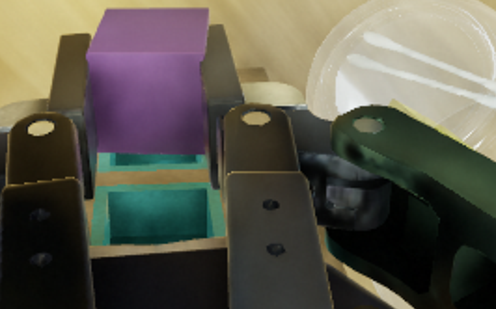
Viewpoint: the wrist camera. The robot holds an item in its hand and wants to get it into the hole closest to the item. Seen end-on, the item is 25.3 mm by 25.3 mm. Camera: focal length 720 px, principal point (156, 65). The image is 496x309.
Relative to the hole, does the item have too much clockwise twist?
Yes.
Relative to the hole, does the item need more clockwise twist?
No.
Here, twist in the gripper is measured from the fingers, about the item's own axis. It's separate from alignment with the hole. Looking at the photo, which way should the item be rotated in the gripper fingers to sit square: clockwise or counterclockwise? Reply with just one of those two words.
counterclockwise
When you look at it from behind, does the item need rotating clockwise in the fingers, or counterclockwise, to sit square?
counterclockwise
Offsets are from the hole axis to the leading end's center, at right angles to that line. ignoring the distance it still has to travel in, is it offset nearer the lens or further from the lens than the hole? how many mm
nearer the lens, 4.5 mm
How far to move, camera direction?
4.5 mm away from the camera.
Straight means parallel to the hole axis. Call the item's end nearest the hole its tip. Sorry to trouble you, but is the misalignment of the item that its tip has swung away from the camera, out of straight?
Yes
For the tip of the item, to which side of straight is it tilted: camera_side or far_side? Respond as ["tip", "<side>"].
["tip", "far_side"]
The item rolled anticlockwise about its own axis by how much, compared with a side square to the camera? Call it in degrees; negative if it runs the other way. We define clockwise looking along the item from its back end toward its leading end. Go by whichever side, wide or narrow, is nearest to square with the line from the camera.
-7.9
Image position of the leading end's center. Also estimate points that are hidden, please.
(156, 125)
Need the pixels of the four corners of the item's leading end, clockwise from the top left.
(113, 98), (211, 100), (206, 156), (95, 153)
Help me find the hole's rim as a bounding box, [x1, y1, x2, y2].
[102, 188, 216, 255]
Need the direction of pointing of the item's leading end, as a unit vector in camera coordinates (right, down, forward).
[0.05, 0.89, 0.45]
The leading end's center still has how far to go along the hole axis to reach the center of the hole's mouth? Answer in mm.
30.4 mm
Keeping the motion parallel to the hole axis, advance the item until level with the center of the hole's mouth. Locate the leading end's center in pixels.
(160, 229)
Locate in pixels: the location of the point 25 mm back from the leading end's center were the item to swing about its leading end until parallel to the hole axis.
(153, 28)
